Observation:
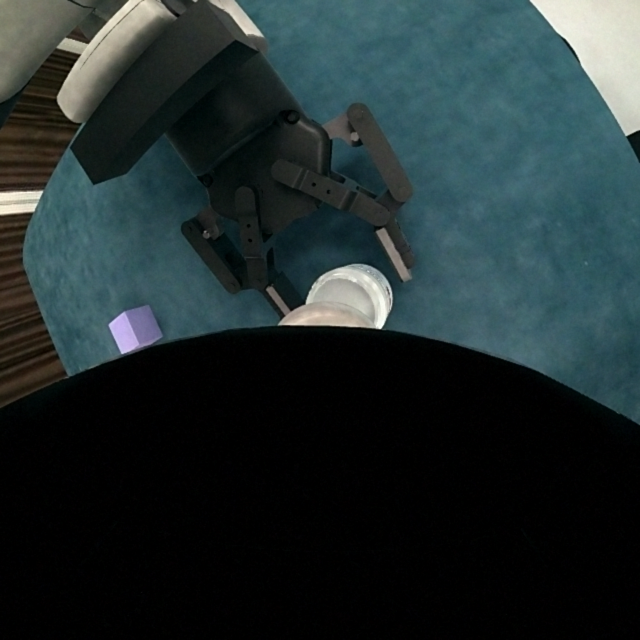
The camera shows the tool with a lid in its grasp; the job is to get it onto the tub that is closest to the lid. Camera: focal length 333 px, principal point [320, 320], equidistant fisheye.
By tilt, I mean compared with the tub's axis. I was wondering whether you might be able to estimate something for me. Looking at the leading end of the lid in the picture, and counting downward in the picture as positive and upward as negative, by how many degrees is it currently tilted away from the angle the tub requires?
-3°

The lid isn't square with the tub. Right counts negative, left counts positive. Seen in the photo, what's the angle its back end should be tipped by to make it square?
19°

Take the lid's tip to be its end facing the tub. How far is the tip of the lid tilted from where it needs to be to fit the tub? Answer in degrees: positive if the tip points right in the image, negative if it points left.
-19°

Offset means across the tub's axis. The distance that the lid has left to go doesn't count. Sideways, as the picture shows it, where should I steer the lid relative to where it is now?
Further left

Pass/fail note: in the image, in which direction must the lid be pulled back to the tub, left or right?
Left

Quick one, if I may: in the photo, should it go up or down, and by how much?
Up, 12 mm

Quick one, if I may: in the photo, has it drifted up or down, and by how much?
Down, 12 mm

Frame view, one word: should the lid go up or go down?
up
